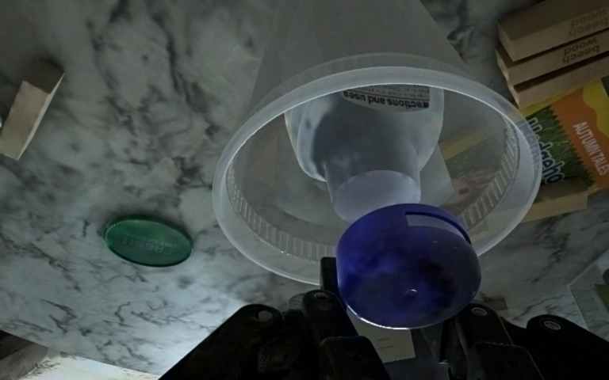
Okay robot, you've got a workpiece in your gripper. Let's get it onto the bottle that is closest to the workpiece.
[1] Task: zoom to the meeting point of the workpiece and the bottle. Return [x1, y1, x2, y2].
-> [270, 120, 490, 340]
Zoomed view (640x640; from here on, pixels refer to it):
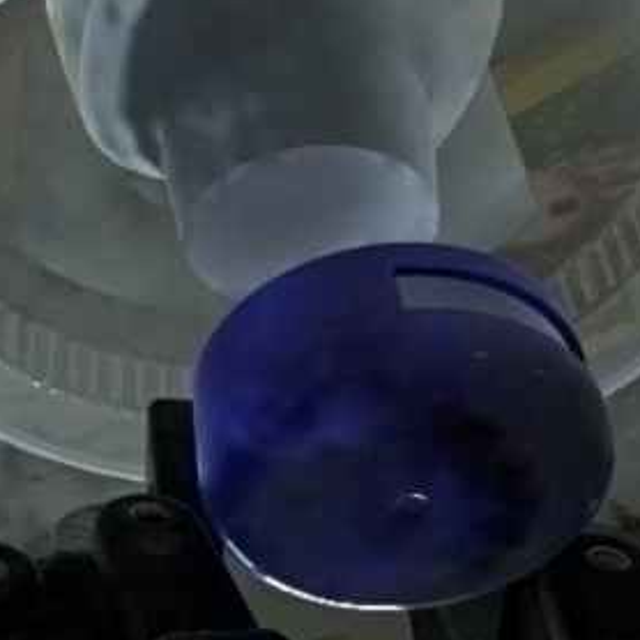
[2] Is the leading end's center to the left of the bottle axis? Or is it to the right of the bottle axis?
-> Right
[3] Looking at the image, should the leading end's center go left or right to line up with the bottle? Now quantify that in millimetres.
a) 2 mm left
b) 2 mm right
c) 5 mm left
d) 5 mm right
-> c
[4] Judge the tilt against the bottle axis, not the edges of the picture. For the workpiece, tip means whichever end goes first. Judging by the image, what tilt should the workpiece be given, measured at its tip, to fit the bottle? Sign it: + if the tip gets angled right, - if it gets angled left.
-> 2°
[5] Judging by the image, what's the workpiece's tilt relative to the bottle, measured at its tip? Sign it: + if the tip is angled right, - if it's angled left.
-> -2°
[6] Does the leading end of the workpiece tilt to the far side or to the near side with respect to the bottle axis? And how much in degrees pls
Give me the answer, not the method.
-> Far side, 11°
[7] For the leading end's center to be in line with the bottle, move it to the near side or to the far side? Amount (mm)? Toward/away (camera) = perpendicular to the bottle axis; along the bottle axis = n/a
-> 0 mm
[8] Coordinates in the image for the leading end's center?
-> [381, 386]
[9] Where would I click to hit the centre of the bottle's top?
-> [309, 234]
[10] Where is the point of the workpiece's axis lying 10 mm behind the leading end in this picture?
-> [399, 460]
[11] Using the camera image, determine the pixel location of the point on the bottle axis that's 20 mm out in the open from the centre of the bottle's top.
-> [331, 376]
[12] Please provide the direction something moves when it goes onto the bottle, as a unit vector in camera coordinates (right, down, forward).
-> [0.00, -0.75, 0.67]
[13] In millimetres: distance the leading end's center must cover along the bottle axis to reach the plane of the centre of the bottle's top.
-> 22 mm
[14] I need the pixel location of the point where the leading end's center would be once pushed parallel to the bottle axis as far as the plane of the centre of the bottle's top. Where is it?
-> [350, 226]
